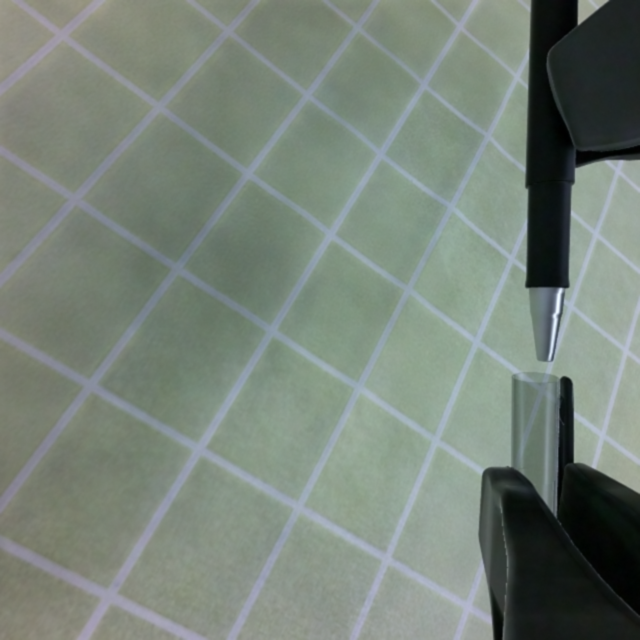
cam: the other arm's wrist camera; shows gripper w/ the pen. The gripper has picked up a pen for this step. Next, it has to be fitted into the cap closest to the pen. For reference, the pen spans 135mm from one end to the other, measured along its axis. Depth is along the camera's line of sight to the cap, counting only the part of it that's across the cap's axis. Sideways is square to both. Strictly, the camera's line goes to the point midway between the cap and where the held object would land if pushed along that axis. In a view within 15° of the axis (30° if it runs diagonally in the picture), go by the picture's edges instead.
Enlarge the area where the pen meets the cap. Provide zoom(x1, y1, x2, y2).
zoom(390, 200, 640, 450)
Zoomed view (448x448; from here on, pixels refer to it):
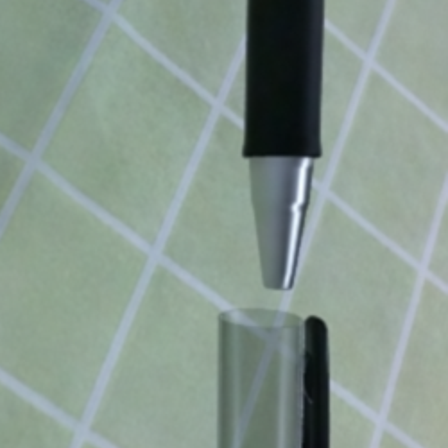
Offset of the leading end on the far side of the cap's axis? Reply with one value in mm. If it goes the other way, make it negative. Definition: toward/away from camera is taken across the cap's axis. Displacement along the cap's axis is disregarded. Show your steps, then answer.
Leading end at (277, 288), cap at (260, 317)
Gap along the axis ≈ 4.6 mm
Pushed straight in, it lands at (276, 326)
Its miss has a component of 8.1 px to the near side
Scale that way ≈ 1.99 px/mm
Offset = 8.1 / 1.99 = 4.1 mm
Answer: -4.1
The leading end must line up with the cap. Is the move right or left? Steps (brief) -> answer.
Leading end at (277, 288), cap at (260, 317)
Gap along the axis ≈ 4.6 mm
Pushed straight in, it lands at (276, 326)
Its miss has a component of 16.9 px right
Scale that way ≈ 9.09 px/mm
Offset = 16.9 / 9.09 = 1.9 mm
Answer: Left
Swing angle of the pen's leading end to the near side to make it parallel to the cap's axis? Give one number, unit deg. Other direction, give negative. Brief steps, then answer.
If it were straight, the pen would be seen about 78° from end-on
It's seen about 85° from end-on
Its back end leans 85 - 78 = 7° to the far side, so its leading end points to the near side
Answer: -7
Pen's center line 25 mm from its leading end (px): (283, 75)
